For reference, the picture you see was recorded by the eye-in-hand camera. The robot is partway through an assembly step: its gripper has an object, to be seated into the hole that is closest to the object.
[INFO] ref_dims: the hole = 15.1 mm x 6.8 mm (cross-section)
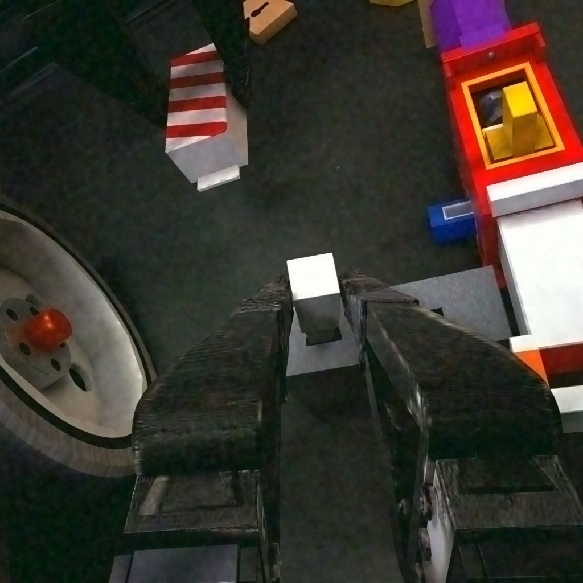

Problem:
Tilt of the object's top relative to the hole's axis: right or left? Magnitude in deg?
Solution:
right, 16°
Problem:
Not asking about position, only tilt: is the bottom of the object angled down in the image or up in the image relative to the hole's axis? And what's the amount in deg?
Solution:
up, 11°
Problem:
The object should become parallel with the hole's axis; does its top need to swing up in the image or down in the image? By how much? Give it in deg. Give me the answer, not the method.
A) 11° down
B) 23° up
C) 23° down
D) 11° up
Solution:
D
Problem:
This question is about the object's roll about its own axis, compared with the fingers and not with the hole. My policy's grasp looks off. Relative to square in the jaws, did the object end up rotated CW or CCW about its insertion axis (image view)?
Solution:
CCW
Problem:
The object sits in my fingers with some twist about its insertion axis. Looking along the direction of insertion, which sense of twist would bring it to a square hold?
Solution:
Clockwise
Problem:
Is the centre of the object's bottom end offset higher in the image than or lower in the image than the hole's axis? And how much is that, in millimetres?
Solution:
lower, 2.6 mm
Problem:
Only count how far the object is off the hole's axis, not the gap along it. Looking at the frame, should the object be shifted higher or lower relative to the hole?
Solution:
Higher
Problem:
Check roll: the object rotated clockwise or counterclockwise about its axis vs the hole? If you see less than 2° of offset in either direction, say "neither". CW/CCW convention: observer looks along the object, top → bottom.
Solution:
counterclockwise
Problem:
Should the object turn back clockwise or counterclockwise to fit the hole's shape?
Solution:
clockwise
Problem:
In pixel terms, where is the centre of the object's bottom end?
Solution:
(320, 337)
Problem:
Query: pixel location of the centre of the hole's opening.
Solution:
(323, 335)
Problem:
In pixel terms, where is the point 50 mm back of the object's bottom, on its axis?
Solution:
(315, 295)
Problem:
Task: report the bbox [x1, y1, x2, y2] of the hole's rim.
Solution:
[305, 325, 341, 346]
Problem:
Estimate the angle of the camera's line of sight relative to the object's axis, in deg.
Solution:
15°
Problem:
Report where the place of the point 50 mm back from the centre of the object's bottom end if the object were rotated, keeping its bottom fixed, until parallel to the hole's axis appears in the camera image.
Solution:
(270, 273)
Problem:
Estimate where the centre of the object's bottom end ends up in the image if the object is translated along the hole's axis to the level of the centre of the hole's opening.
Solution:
(323, 341)
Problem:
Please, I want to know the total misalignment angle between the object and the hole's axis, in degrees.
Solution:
19°
